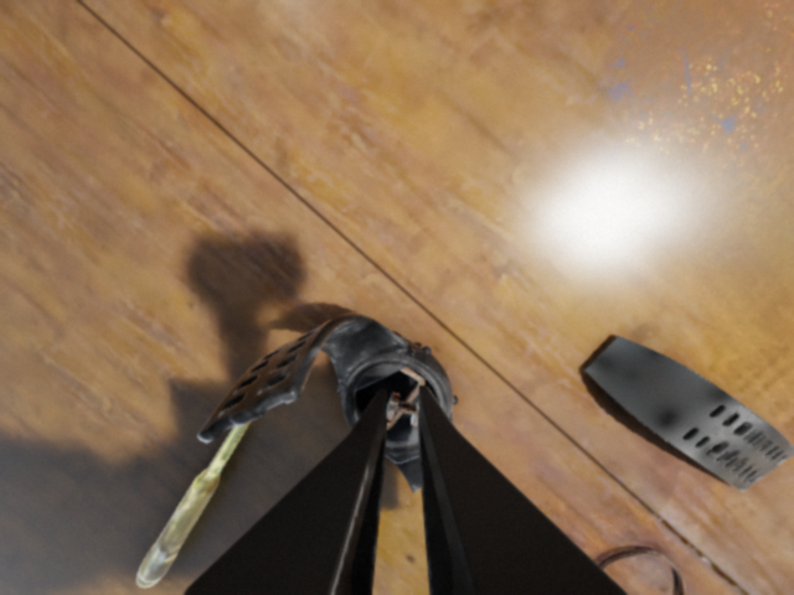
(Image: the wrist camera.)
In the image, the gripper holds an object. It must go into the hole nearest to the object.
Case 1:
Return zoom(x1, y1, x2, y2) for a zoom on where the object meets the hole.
zoom(330, 300, 510, 480)
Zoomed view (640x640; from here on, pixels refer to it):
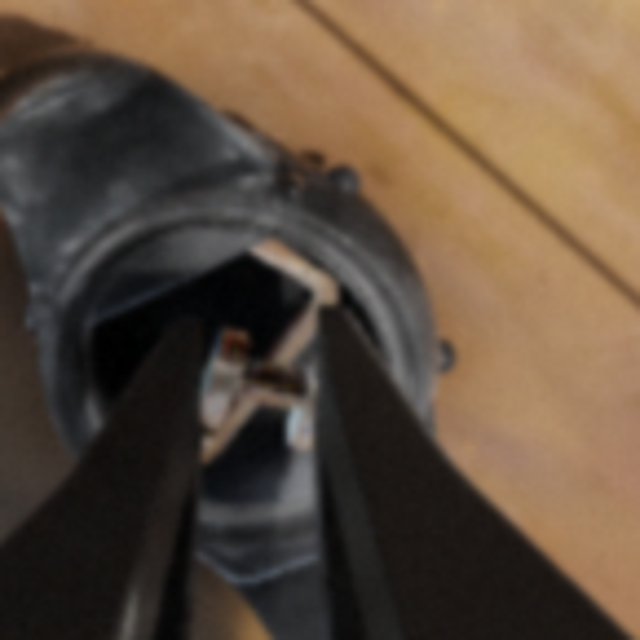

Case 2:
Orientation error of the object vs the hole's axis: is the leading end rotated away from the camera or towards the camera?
towards

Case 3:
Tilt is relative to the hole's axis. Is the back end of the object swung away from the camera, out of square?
Yes

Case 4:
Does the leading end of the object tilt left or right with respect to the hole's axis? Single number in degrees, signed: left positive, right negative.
+8

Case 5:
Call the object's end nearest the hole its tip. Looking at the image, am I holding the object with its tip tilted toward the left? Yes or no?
Yes

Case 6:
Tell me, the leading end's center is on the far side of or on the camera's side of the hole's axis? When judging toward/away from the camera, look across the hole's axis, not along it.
camera's side
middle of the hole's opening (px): x=228, y=378
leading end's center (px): x=267, y=376
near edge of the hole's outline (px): x=255, y=235
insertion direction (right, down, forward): [0.12, -0.18, 0.98]
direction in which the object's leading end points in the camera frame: [0.03, -0.53, 0.85]
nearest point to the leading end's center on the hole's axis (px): x=224, y=396
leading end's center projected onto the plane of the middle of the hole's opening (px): x=270, y=359
